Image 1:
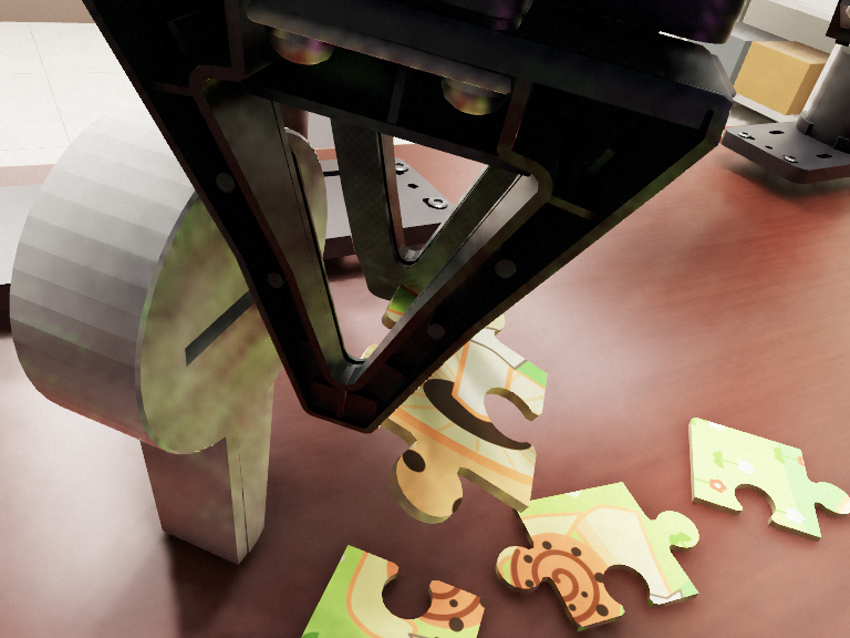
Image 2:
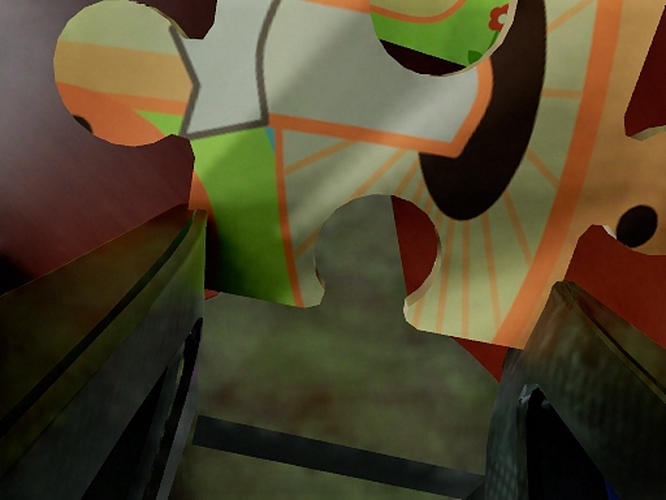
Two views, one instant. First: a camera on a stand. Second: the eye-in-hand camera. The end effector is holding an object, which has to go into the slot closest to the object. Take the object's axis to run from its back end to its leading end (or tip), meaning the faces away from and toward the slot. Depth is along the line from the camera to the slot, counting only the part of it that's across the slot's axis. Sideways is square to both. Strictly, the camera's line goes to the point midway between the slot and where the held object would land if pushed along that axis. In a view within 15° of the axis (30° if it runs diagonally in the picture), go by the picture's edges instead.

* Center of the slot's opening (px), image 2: (350,461)
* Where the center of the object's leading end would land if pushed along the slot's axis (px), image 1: (270,293)

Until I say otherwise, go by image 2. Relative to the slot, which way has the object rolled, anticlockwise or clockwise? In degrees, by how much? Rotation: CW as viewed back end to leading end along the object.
Clockwise, 3°

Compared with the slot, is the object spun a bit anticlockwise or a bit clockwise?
clockwise
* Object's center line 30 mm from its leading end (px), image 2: (432,36)
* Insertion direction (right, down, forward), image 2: [-0.31, 0.70, 0.64]
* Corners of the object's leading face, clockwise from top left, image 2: (182,275), (529,341), (536,352), (177,283)
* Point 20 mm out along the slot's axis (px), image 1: (342,329)

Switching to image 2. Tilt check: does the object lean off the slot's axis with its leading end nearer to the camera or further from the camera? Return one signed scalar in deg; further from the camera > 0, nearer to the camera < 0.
-18

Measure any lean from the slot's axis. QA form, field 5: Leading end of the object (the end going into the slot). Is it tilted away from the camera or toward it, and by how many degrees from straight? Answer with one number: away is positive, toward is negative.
-18°
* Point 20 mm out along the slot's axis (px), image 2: (408,379)

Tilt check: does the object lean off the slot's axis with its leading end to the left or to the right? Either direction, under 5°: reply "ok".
Right
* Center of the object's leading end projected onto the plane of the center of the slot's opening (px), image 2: (300,423)

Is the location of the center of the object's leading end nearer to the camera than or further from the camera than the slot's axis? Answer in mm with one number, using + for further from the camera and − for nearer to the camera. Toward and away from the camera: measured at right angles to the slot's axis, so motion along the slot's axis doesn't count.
+0.5
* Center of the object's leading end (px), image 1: (375,331)
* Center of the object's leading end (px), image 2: (361,313)
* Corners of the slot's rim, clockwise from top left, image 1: (184,348), (303,239), (303,256), (186,366)
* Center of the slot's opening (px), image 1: (251,296)
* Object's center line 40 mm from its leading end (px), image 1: (533,434)
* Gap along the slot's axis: 24.2 mm
